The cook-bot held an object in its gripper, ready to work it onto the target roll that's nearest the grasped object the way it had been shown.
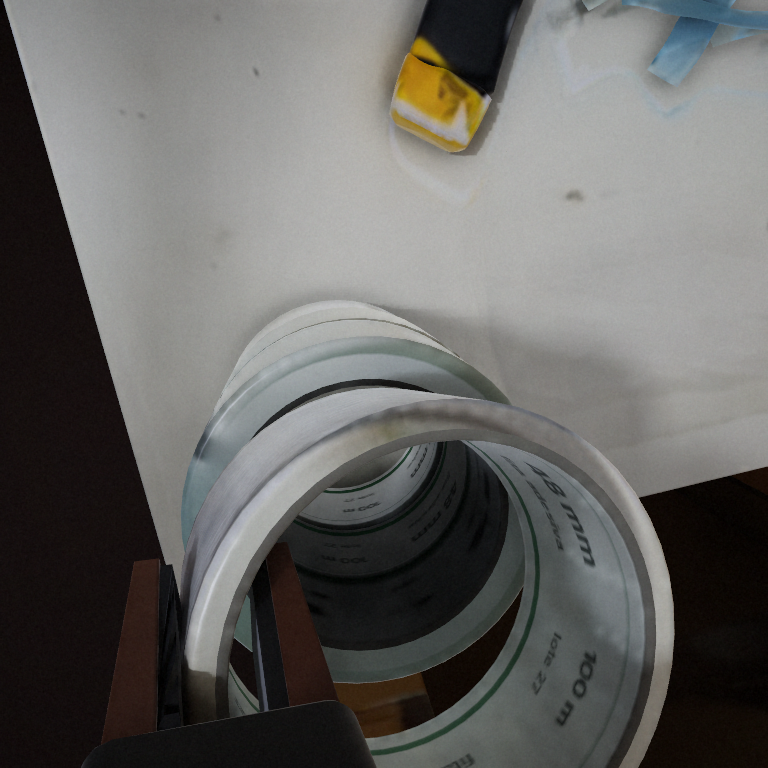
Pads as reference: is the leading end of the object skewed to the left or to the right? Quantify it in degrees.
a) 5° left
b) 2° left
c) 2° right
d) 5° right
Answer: b
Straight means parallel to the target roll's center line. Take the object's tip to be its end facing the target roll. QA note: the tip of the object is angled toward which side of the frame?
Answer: Left
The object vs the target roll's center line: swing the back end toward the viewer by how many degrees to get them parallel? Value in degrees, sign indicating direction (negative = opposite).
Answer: -6
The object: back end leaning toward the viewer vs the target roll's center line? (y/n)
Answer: yes
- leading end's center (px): (378, 578)
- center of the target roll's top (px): (369, 519)
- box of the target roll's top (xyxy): [181, 336, 546, 684]
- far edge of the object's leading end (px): (428, 750)
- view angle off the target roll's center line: 23°
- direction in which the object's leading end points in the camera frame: [-0.28, -0.04, 0.96]
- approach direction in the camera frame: [-0.12, -0.19, 0.97]
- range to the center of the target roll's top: 20.7 cm
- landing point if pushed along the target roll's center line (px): (363, 520)
